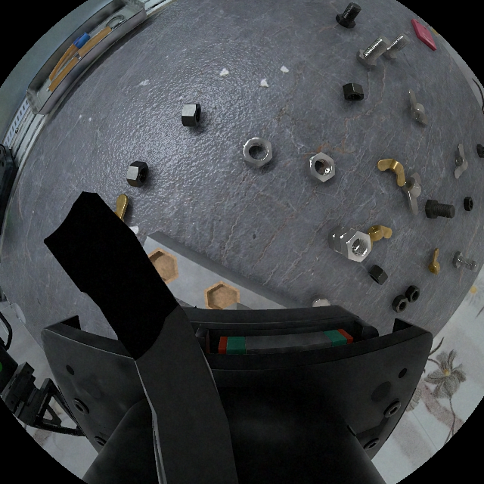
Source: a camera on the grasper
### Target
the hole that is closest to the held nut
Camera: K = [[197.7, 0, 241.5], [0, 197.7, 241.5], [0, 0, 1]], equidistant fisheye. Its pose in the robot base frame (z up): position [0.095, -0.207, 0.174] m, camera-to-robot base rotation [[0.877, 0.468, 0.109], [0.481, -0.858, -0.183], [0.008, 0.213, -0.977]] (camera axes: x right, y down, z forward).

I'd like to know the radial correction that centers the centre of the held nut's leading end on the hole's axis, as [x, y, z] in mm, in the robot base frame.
[-11.1, -7.8, 0.0]
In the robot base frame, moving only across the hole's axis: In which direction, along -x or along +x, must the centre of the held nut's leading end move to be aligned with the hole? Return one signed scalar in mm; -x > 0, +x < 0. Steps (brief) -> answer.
Move right ≈ -13.2 mm, along [0.92, 0.38, 0.00]
Move farther from the camera ≈ 3.0 mm, along [0.38, -0.92, 0.00]
x: -13.2 × 0.92 + 3.0 × 0.38 = -11.0 mm
So: 11.0
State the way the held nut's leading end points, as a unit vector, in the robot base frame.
[0.01, -0.03, -1.00]
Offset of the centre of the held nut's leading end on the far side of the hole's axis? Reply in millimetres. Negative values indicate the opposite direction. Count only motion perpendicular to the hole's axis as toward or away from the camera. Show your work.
Leading end at [237, 317], hole at [222, 299]
Gap along the axis ≈ 30.3 mm
Pushed straight in, it lands at [237, 297]
Its miss has a component of 3.0 px closer to the camera
Scale that way ≈ 1.02 px/mm
Offset = 3.0 / 1.02 = 2.9 mm
So: -2.9
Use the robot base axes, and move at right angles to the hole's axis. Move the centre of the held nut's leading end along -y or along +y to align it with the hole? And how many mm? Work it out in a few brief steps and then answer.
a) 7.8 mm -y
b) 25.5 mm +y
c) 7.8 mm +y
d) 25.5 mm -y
Move right ≈ -13.2 mm, along [0.92, 0.38, 0.00]
Move farther from the camera ≈ 3.0 mm, along [0.38, -0.92, 0.00]
y: -13.2 × 0.38 + 3.0 × -0.92 = -7.8 mm
So: a
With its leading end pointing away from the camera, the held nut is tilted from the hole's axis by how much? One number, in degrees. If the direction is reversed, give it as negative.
2
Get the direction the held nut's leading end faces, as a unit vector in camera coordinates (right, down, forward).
[-0.01, -0.18, 0.98]
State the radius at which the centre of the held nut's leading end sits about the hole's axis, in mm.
13.5 mm
